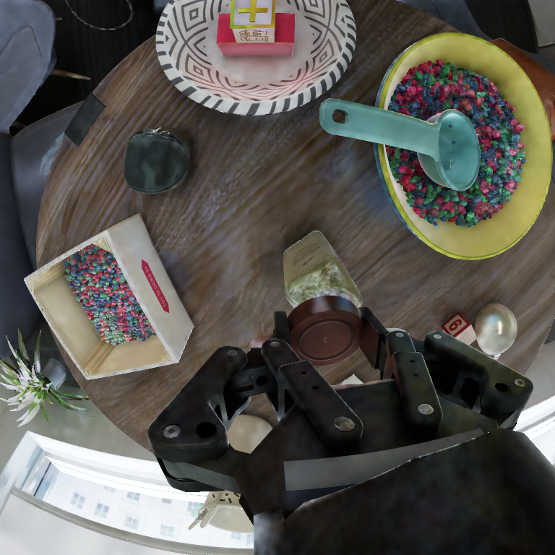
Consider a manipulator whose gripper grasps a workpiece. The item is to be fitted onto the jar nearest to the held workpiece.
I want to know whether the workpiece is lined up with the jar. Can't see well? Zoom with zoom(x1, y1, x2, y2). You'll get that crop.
zoom(240, 240, 370, 370)
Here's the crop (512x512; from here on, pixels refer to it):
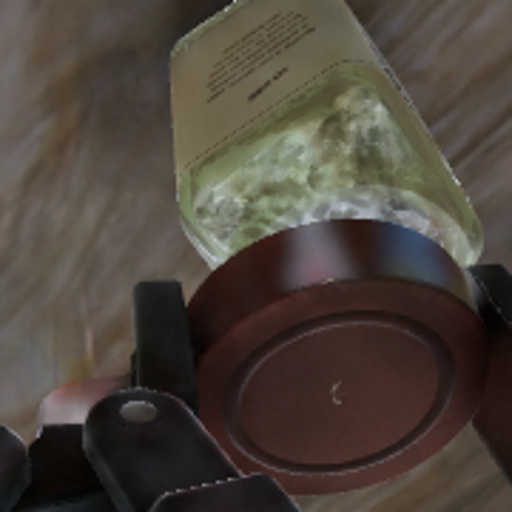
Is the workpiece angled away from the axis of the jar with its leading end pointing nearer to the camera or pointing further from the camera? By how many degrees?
nearer, 11 deg
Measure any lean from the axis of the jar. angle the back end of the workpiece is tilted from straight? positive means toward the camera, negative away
-11°
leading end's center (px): (325, 337)
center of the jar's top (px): (357, 295)
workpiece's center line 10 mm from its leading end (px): (337, 386)
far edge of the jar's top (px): (382, 389)
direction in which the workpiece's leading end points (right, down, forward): [-0.05, -0.57, 0.82]
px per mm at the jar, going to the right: 6.4
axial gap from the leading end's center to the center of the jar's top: 11.2 mm
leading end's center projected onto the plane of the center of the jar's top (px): (315, 298)
